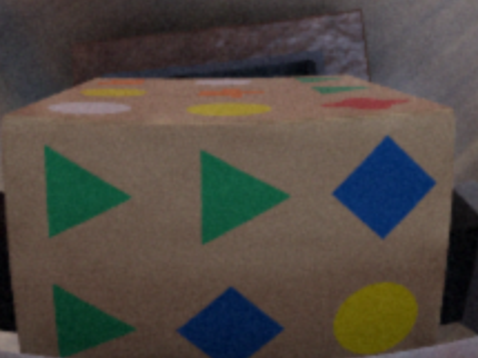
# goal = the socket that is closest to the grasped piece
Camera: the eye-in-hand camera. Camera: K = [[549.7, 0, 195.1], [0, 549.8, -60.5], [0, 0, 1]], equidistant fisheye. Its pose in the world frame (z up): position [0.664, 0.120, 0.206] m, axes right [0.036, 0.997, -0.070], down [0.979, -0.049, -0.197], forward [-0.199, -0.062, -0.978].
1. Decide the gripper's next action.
Tilt the grasped piece's rear end 2° left and 2° up in the image, pivoting on its leading end. Roll it 6° counterclockwise, as seen from its rear end. Shift the grasped piece 1.0 mm down in the image. Then slide it straight in.
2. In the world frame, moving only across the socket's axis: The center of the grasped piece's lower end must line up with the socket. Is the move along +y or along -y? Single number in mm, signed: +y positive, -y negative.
-0.6
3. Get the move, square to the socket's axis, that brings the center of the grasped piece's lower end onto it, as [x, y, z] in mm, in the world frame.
[1.0, -0.6, 0.0]
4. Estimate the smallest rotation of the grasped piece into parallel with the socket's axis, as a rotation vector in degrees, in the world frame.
[2, -2, 0]
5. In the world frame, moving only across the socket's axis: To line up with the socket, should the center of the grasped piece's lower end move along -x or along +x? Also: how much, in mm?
1.0 mm +x
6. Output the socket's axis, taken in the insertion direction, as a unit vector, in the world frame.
[0.00, 0.00, -1.00]
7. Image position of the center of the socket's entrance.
(223, 172)
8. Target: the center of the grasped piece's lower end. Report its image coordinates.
(222, 201)
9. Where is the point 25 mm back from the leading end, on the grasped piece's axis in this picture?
(225, 244)
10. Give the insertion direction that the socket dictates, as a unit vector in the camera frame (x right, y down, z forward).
[0.07, 0.20, 0.98]
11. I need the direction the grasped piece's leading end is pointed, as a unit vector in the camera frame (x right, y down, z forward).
[0.03, 0.16, 0.99]
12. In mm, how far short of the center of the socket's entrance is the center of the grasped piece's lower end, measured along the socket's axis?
Unclear when looking along the axis: about 29 to 45 mm. A look from the side would help.
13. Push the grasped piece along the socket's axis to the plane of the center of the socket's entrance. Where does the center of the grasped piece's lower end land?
(225, 169)
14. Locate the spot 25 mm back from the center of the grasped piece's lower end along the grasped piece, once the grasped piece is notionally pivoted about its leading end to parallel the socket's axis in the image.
(219, 240)
